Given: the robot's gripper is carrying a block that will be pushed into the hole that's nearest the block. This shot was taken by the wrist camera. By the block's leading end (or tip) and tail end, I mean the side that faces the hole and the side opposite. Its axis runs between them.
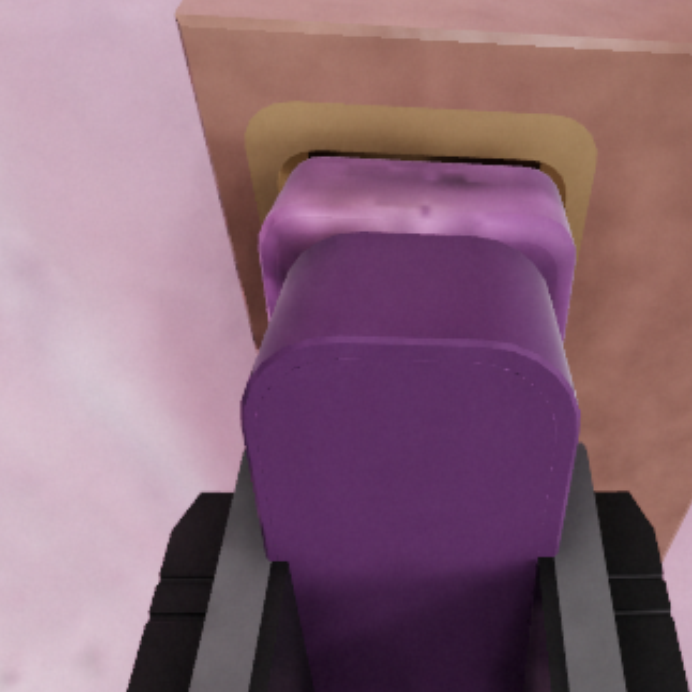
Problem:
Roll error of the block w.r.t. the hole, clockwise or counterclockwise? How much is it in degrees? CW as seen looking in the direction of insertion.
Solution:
0 degrees

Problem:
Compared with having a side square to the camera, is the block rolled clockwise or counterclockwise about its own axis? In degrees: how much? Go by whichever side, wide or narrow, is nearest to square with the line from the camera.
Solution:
1 degree counterclockwise

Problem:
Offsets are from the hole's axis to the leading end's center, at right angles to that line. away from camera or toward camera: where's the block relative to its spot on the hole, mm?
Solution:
toward camera, 3 mm

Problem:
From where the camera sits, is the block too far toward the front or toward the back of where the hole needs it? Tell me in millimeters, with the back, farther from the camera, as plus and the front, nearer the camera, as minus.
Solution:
-3 mm

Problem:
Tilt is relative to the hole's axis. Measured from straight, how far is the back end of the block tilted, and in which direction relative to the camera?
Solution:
12°, toward the camera

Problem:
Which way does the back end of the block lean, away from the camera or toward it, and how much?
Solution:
Toward the camera, 12 degrees.

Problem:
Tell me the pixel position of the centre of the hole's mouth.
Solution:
[424, 361]

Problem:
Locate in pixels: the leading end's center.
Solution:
[424, 385]

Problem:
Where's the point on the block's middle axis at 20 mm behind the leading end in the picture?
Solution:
[421, 474]

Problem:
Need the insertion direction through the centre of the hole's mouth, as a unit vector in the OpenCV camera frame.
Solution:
[-0.04, -0.79, 0.62]

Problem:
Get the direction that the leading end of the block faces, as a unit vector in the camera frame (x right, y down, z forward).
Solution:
[-0.05, -0.64, 0.76]

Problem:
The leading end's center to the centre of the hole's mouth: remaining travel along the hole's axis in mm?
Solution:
9 mm

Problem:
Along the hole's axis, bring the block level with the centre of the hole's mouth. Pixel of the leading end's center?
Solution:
[425, 345]
